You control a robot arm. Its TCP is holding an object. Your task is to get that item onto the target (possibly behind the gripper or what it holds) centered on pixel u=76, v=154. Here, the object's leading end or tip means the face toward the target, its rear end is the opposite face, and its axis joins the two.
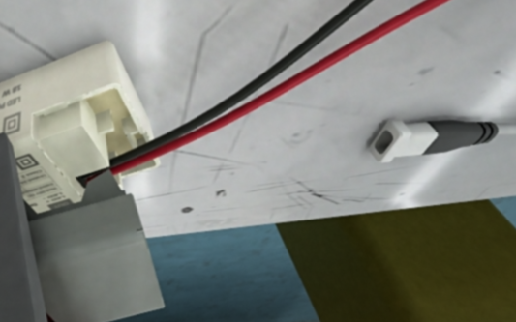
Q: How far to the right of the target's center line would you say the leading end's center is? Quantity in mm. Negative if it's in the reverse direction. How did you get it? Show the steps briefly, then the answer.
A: Leading end at [79, 222], target at [76, 154]
Gap along the axis ≈ 20.4 mm
Pushed straight on, it lands at [75, 155]
Its miss has a component of 0.8 px to the left
Scale that way ≈ 3.64 px/mm
Offset = 0.8 / 3.64 = 0.2 mm
Answer: -0.2
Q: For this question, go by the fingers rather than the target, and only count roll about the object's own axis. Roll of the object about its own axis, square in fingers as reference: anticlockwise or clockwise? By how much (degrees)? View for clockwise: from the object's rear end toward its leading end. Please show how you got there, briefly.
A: Across its leading end, its midline runs from [36, 234] to [124, 210]
Square in the fingers, that would run from [36, 234] to [124, 210]
So it's rolled about 0°
Answer: 0 degrees
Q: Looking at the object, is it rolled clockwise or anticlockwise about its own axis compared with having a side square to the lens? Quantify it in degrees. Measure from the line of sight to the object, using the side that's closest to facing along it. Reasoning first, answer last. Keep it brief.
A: Across its leading end, its midline runs from [36, 234] to [124, 210]
Square to the camera, that would run from [34, 230] to [124, 214]
So it's rolled about 9° anticlockwise
Answer: Anticlockwise, 9 degrees
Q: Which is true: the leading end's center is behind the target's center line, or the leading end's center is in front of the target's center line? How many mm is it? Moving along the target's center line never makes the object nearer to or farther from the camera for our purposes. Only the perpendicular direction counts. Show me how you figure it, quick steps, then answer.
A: Leading end at [79, 222], target at [76, 154]
Gap along the axis ≈ 20.4 mm
Pushed straight on, it lands at [75, 155]
Its miss has a component of 1.3 px away from the viewer
Scale that way ≈ 2.28 px/mm
Offset = 1.3 / 2.28 = 0.6 mm
Answer: Behind, 0.6 mm
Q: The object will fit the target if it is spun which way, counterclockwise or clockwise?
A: counterclockwise
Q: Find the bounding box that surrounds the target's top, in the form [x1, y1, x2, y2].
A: [37, 124, 111, 179]
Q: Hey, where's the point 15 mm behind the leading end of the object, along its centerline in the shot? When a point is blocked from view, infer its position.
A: [90, 285]
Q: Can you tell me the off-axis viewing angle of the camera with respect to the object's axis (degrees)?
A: 59 degrees
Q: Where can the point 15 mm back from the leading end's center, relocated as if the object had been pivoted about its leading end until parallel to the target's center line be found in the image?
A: [84, 286]
